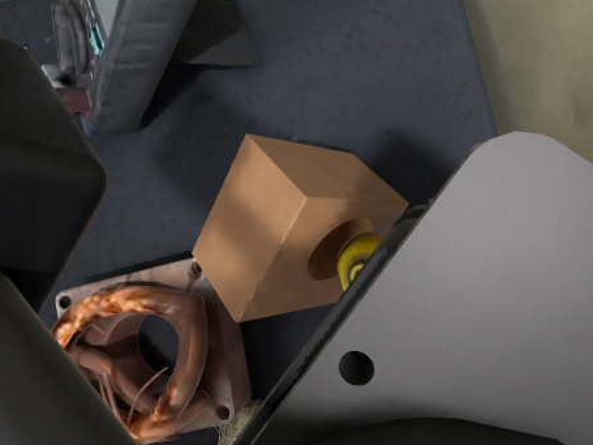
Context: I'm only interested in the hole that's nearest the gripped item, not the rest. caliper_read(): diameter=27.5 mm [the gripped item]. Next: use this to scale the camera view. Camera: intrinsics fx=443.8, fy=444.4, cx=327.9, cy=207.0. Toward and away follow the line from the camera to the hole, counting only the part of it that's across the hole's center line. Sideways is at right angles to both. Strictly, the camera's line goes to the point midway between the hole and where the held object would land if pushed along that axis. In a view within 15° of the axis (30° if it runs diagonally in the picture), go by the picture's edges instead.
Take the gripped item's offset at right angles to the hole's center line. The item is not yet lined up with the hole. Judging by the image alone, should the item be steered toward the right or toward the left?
Toward the left

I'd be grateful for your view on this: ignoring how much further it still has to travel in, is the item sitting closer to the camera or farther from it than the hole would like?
closer

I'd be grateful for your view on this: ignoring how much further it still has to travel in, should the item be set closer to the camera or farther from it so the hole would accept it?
farther

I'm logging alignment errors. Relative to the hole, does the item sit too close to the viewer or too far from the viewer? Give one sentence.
It sits too close to the viewer.

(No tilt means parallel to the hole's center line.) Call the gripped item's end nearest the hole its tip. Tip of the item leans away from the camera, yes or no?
No

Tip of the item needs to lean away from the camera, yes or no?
Yes

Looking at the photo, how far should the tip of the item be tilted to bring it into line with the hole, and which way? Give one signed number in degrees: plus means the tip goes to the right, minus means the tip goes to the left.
4°

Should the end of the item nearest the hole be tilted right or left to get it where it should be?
right

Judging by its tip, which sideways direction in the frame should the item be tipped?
Right
